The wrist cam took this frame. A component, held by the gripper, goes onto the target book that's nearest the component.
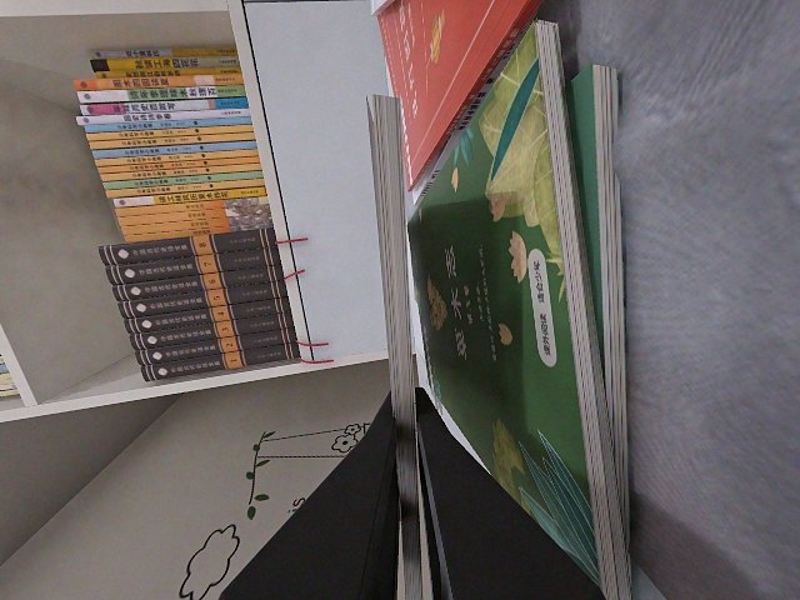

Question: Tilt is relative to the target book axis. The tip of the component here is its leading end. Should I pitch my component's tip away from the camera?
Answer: Yes.

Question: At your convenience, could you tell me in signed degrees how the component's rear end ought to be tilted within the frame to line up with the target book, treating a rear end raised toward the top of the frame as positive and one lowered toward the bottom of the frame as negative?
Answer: -6°

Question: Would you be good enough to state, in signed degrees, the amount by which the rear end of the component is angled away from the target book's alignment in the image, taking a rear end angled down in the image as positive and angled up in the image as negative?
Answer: -6°

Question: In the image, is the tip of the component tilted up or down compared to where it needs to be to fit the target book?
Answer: down
